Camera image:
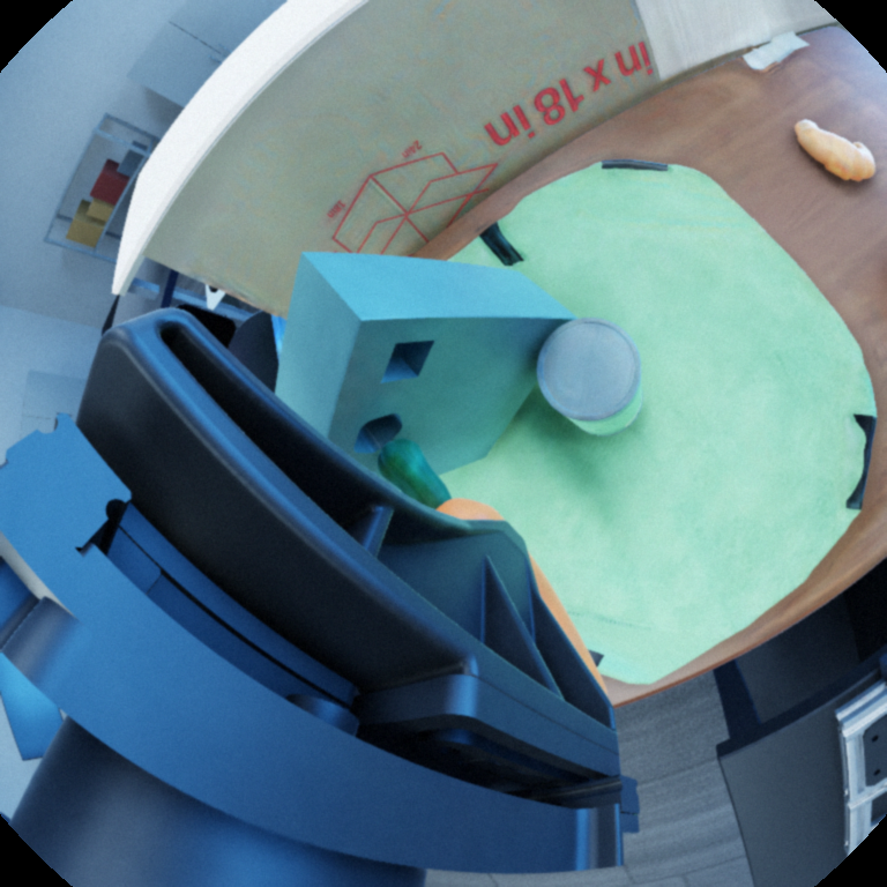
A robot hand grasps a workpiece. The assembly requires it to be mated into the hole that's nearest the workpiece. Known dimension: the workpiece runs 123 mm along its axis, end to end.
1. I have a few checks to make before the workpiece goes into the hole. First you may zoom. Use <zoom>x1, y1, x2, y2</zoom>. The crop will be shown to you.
<zoom>320, 400, 470, 550</zoom>
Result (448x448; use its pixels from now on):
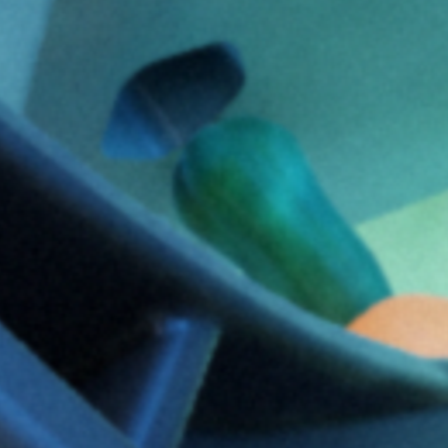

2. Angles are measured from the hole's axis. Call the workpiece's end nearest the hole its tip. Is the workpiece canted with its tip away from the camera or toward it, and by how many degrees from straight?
Tip toward the camera, 6°

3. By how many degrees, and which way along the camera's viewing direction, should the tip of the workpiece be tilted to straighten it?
6° away from the camera

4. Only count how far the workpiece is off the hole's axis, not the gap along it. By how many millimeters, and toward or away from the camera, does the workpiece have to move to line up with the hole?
6.7 mm toward the camera.
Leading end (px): [205, 140]
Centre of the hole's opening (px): [173, 102]
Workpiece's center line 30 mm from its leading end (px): [356, 325]
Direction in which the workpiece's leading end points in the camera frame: [-0.63, -0.72, 0.29]
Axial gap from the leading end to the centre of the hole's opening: 3.2 mm
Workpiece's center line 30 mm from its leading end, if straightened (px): [343, 328]
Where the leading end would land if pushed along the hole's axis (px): [191, 122]
